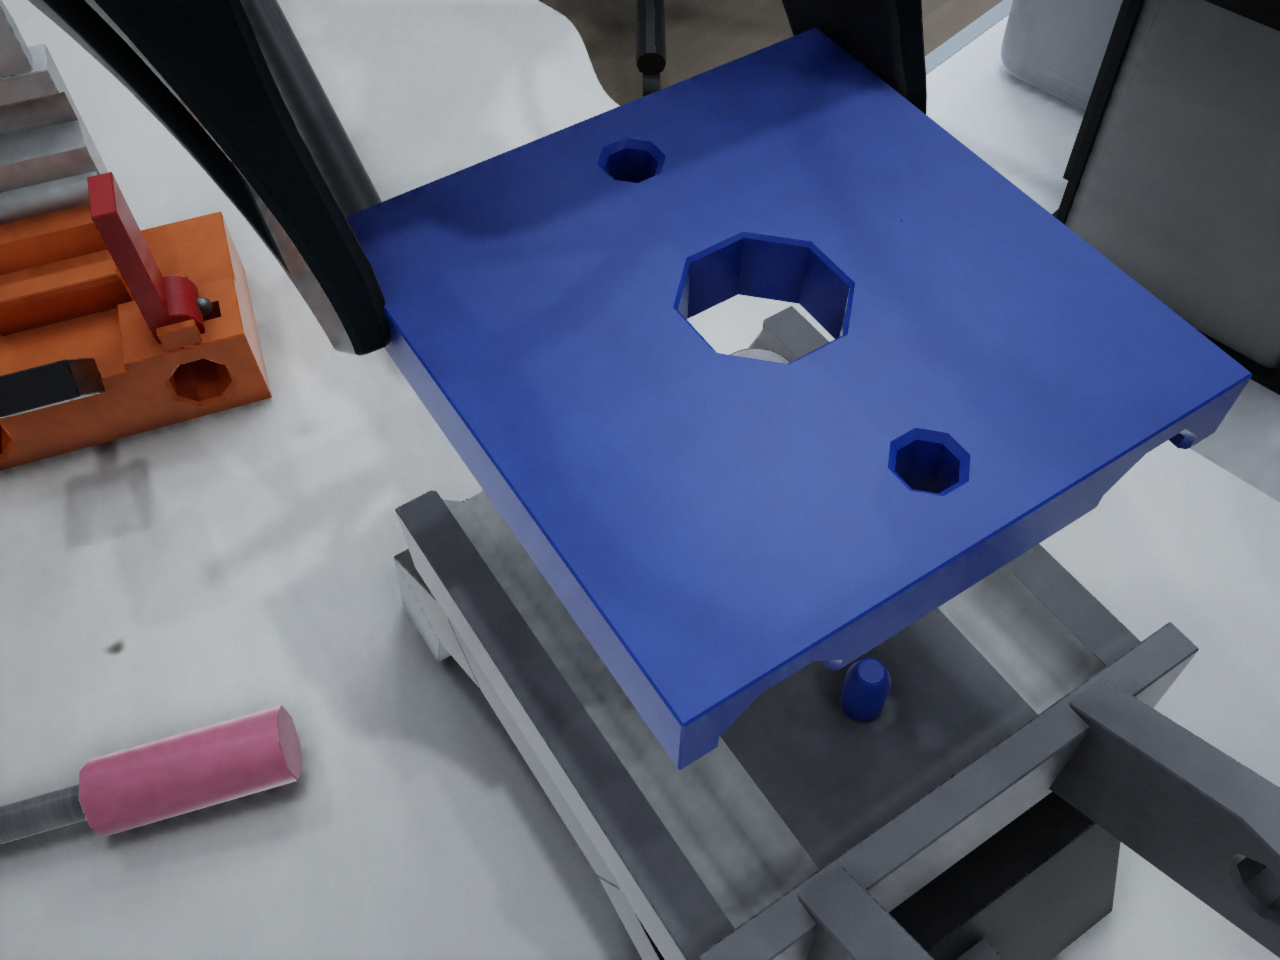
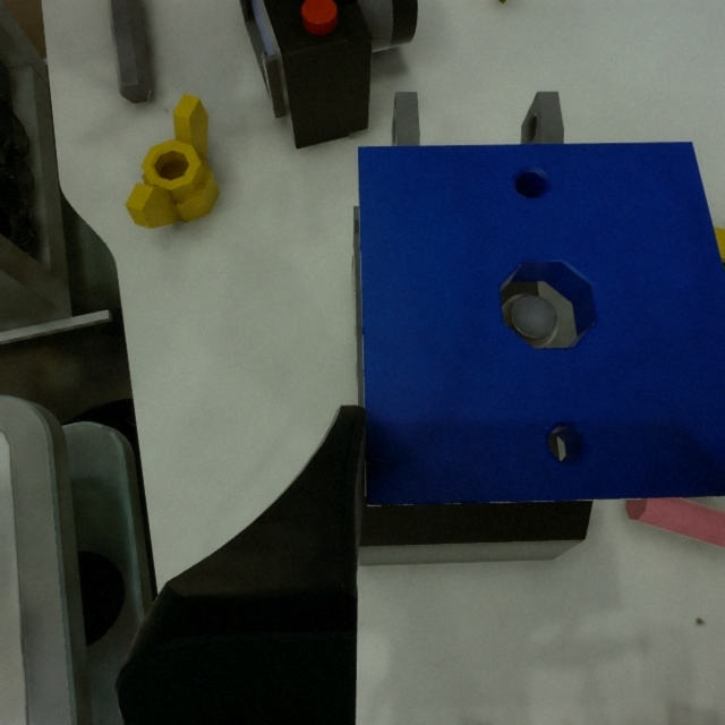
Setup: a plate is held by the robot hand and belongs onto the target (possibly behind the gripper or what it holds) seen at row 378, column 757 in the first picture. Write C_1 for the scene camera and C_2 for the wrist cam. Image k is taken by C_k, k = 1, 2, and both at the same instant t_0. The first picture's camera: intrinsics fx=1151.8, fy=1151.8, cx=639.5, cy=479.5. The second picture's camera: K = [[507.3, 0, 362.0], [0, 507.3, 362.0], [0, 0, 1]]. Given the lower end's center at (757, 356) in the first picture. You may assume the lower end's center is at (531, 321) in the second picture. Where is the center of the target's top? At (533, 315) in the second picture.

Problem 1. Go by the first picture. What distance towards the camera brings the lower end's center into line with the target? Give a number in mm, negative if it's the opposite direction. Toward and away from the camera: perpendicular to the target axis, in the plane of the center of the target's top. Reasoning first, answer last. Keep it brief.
The first picture: lower end at (757, 356), target at (757, 378)
The second picture: lower end at (531, 321), target at (533, 315)
Let g be the gap along the axis, d the offset away from the first picture's camera, and s the offset to the right in the first picture
s ≈ -0.3 mm
In the first picture it looks 3.2 mm out along the axis: 0.66 g + 0.75 d = 3.2
In the second picture it looks -1.5 mm out along the axis: 0.47 g - 0.87 d - 0.11 s = -1.5
Solving: g = 1.8 mm, d = 2.7 mm
=> +2.7
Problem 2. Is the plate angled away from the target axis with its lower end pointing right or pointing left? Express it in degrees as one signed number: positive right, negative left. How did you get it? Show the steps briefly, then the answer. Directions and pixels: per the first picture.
Lower end at (757, 356)
10 mm back along its center line: (763, 307)
If it were straight, that would be at (761, 306)
The difference has a component of 2.0 px right
At about 7.4 px/mm, that's 2.0 / 7.4 = 0.3 mm
Its rear end leans asin(0.3 / 10) = 2° that way, so its lower end points left
=> -2
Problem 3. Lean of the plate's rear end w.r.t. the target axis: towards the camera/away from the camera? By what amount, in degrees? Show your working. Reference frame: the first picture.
Lower end at (757, 356)
10 mm back along its center line: (763, 307)
If it were straight, that would be at (761, 306)
The difference has a component of 0.5 px towards the camera
At about 5.29 px/mm, that's 0.5 / 5.29 = 0.1 mm
Its rear end leans asin(0.1 / 10) = 1° that way, so its lower end points away from the camera
=> Towards, 1°
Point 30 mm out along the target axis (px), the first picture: (771, 215)
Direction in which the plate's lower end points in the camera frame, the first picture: [0.00, 0.58, 0.81]
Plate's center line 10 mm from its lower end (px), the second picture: (545, 306)
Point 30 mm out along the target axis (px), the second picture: (584, 265)
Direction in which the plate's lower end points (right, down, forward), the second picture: [-0.01, 0.28, 0.96]
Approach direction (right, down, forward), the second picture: [-0.03, 0.26, 0.97]
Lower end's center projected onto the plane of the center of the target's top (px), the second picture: (529, 323)
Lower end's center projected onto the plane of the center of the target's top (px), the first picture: (756, 364)
